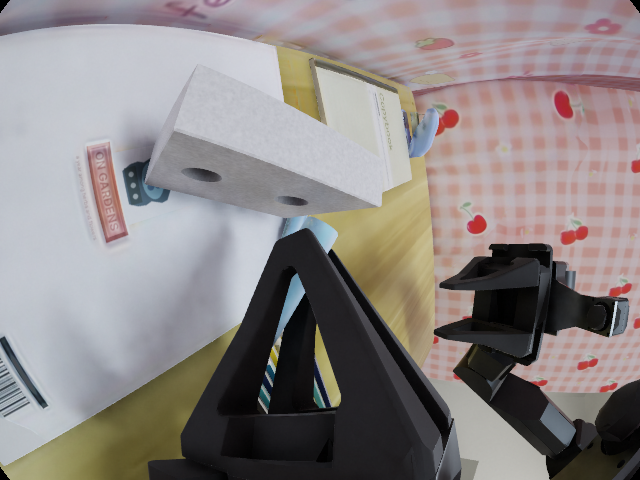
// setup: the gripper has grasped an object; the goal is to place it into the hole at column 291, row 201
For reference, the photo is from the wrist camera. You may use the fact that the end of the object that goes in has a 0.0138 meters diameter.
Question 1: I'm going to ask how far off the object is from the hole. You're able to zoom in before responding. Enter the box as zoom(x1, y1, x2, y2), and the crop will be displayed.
zoom(230, 120, 430, 320)
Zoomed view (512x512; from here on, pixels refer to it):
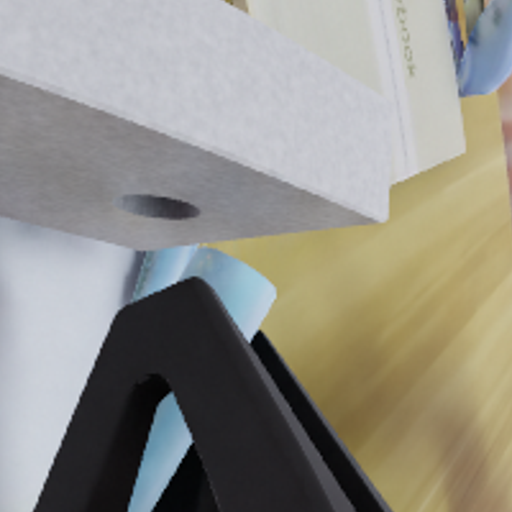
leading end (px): (237, 270)
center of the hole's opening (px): (156, 207)
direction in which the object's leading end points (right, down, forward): [0.50, -0.85, 0.16]
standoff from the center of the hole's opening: 10.3 mm
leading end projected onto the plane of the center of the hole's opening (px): (244, 203)

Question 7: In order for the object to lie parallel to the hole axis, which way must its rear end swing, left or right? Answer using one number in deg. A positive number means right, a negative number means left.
24

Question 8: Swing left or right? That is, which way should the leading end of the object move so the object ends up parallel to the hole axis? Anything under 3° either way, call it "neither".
left

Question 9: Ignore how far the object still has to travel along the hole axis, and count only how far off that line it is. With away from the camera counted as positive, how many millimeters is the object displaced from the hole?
-9.0 mm

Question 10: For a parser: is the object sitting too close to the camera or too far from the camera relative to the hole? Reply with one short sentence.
It is too close to the camera.

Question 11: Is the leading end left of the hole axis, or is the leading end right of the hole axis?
right
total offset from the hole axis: 16.5 mm
